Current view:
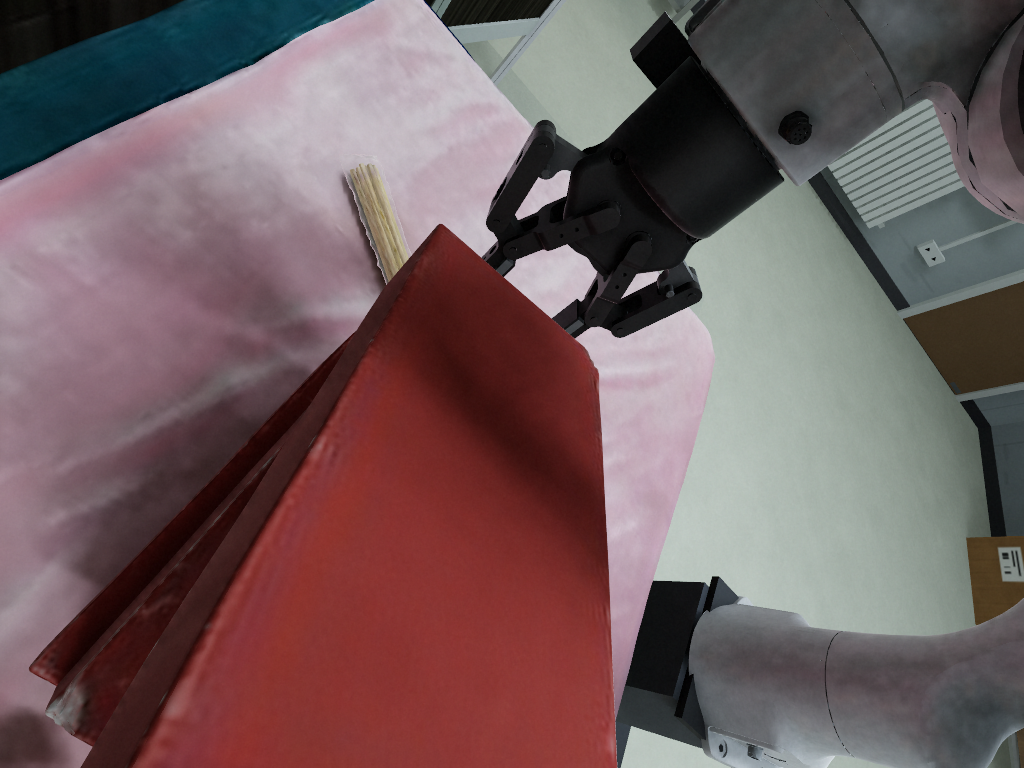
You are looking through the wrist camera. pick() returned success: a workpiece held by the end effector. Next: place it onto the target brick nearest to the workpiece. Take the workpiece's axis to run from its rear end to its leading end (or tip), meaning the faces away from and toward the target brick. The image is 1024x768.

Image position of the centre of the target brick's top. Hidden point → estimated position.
(371, 520)

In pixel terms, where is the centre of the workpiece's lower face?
(414, 513)

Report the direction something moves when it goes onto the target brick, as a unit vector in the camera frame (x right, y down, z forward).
[-0.58, 0.26, 0.77]

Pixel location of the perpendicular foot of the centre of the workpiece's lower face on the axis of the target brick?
(416, 512)

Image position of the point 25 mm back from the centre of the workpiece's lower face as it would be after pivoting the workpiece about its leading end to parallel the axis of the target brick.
(443, 508)

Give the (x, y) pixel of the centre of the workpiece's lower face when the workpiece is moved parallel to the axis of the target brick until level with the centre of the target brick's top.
(369, 520)

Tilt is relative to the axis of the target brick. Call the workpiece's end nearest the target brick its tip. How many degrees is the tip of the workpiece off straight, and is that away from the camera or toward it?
13°, toward the camera

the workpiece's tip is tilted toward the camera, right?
yes

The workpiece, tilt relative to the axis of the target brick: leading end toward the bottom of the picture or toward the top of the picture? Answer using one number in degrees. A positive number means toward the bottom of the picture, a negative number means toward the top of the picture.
18

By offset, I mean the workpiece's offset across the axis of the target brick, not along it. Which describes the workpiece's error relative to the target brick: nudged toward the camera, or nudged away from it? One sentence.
It's nudged toward the camera.

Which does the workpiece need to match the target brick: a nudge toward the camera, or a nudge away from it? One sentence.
It needs a nudge away from the camera.

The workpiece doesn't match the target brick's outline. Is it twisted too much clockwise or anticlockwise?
anticlockwise

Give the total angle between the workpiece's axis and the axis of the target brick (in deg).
22
